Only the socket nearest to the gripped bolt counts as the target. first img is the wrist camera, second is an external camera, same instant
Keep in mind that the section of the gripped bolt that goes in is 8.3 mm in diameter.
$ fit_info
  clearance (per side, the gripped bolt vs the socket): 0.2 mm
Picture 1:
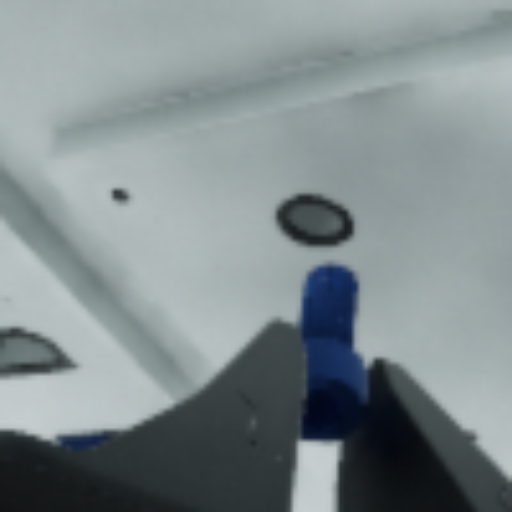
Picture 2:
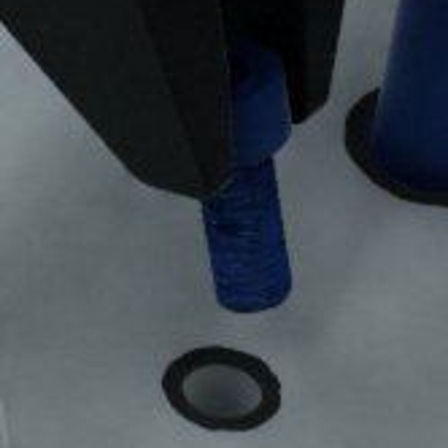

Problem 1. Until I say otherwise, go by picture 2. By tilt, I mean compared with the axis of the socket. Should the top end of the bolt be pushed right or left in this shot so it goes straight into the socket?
Right.
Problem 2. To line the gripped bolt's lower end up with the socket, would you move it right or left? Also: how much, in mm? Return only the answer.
1.5 mm left
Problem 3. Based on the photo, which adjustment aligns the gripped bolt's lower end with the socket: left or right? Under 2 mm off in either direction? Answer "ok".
ok
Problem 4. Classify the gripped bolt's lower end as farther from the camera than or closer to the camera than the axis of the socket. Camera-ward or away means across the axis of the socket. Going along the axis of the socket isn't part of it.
farther
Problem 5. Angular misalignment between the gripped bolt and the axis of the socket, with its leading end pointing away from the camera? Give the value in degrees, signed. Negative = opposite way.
-8
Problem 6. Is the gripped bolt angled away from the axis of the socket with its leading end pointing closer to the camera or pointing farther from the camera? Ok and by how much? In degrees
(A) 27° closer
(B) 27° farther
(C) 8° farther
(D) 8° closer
D
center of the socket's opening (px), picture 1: (314, 222)
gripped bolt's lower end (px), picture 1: (331, 284)
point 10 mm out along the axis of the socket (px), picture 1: (304, 272)
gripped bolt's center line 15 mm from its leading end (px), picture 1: (325, 347)
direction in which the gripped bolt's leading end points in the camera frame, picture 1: [0.08, -0.49, 0.87]
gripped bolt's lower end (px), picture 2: (254, 293)
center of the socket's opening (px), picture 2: (222, 388)
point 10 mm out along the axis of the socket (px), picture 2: (234, 325)
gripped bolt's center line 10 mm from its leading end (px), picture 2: (243, 217)
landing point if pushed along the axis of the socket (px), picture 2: (241, 363)
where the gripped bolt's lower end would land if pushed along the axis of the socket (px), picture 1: (342, 229)
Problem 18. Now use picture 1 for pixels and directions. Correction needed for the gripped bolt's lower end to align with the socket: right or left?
left
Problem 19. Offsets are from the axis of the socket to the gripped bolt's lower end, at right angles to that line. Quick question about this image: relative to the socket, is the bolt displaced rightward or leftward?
It's displaced rightward.
